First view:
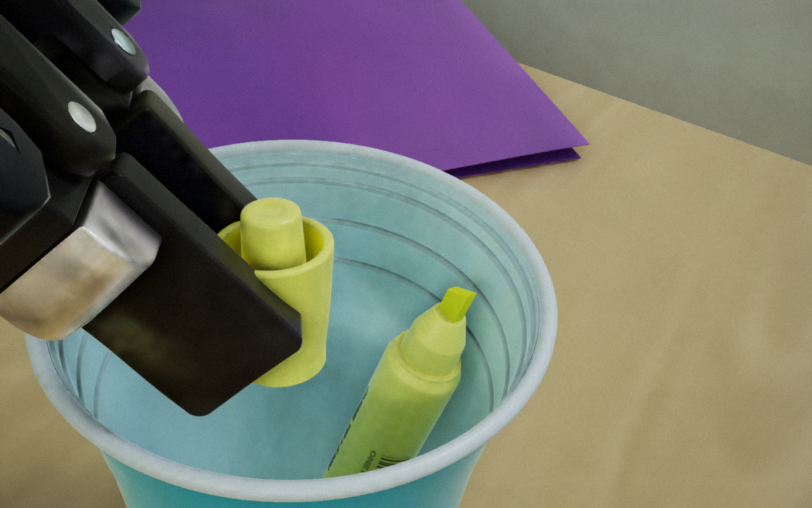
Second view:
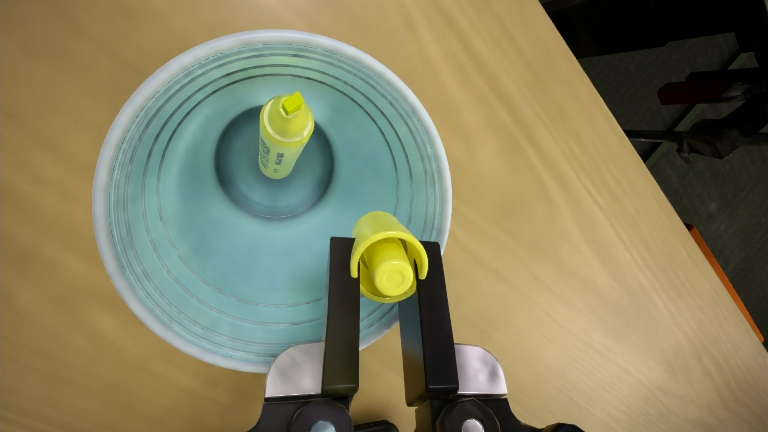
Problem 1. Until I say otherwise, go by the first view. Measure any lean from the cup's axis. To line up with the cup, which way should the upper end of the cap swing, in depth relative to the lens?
Toward the lens
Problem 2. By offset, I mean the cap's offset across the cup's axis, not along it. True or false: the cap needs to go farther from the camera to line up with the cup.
True
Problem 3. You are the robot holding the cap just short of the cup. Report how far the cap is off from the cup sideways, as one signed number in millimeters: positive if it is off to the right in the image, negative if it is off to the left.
-3.3 mm
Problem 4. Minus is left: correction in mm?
3.3 mm
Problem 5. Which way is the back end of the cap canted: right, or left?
It's canted left.
